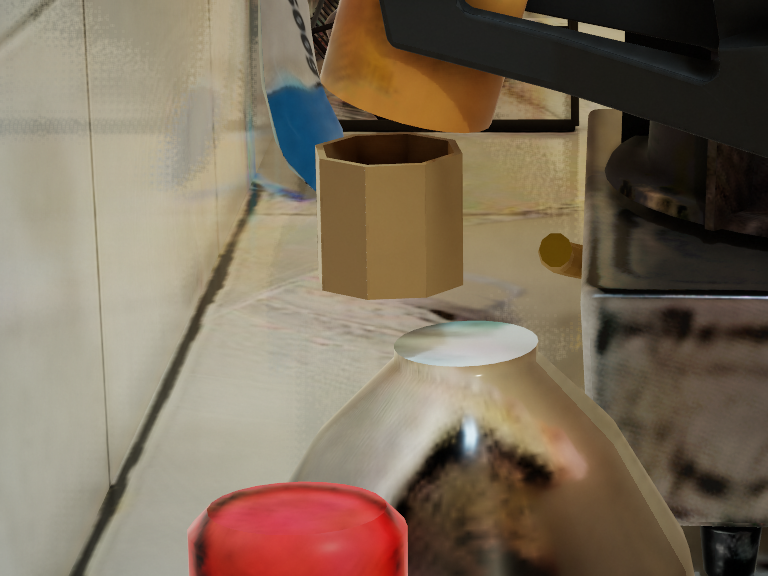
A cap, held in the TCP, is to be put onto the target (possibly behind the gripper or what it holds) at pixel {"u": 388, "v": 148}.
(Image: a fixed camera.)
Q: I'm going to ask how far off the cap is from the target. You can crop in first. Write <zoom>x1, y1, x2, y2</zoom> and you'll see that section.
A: <zoom>270, 0, 620, 350</zoom>
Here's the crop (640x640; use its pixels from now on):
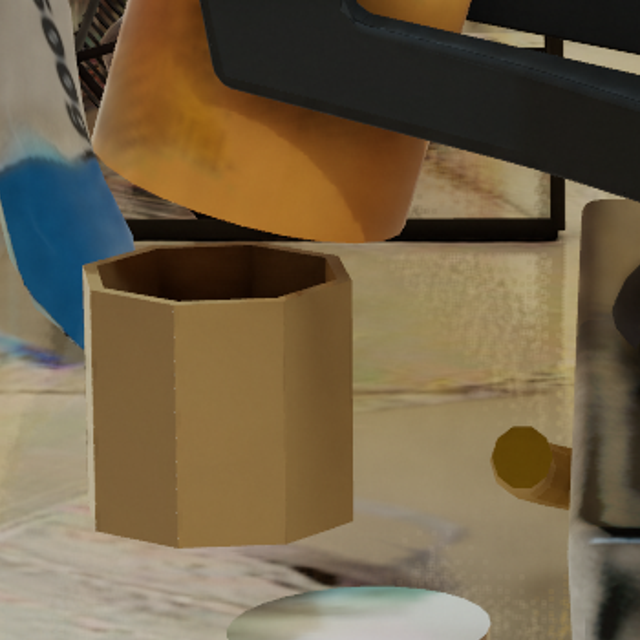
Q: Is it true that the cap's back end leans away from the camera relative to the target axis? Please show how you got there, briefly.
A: If it were straight, the cap would be seen about 78° from end-on
It's seen about 75° from end-on
Its back end leans 78 - 75 = 3° toward the camera, so its lower end points away from the camera
Answer: No
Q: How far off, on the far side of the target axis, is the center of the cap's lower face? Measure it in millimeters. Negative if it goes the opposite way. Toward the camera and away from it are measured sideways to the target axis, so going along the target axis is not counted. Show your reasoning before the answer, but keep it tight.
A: Lower end at (248, 182), target at (216, 272)
Gap along the axis ≈ 7.6 mm
Pushed straight on, it lands at (249, 254)
Its miss has a component of 17.8 px away from the camera
Scale that way ≈ 2.22 px/mm
Offset = 17.8 / 2.22 = 8.0 mm
Answer: 8.0
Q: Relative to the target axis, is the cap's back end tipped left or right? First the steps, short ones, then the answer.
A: Lower end at (248, 182)
10 mm back along its center line: (274, 91)
If it were straight, that would be at (247, 86)
The difference has a component of 27.1 px right
At about 9.74 px/mm, that's 27.1 / 9.74 = 2.8 mm
Its back end leans asin(2.8 / 10) = 16° that way, so its lower end points left
Answer: Right
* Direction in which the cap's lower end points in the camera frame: [-0.26, 0.90, 0.34]
